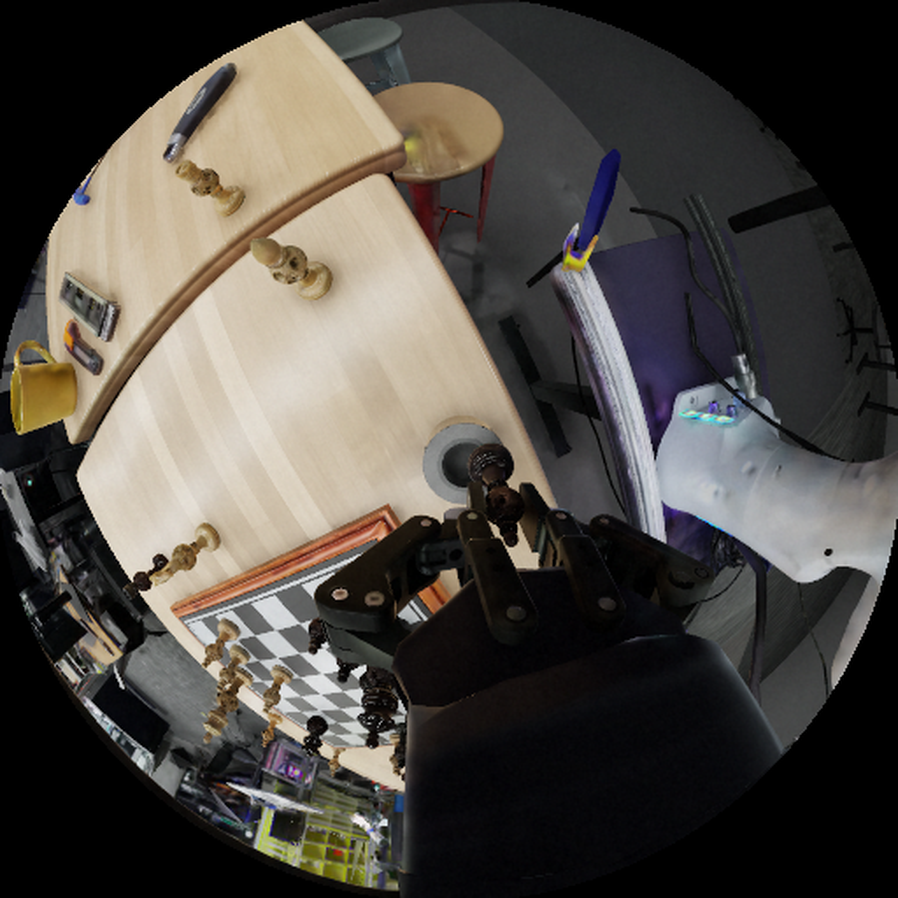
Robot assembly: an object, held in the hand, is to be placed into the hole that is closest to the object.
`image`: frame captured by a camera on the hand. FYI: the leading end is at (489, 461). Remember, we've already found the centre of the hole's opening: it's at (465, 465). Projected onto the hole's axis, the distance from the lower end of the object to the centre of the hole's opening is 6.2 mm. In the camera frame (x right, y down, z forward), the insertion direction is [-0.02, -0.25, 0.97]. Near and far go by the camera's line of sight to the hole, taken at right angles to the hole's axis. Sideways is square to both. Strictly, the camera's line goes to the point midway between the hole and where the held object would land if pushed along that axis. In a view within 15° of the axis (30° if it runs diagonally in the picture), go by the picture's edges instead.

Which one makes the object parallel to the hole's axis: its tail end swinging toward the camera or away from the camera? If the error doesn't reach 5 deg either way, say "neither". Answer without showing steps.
Toward
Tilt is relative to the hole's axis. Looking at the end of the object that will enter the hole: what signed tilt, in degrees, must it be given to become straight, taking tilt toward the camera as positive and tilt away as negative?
-16°
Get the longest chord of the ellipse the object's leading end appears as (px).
45 px
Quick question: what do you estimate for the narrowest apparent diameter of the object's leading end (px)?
37 px
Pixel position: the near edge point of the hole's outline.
(456, 443)
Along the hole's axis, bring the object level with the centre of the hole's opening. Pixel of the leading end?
(488, 458)
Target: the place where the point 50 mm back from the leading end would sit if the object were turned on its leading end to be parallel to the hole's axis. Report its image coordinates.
(505, 491)
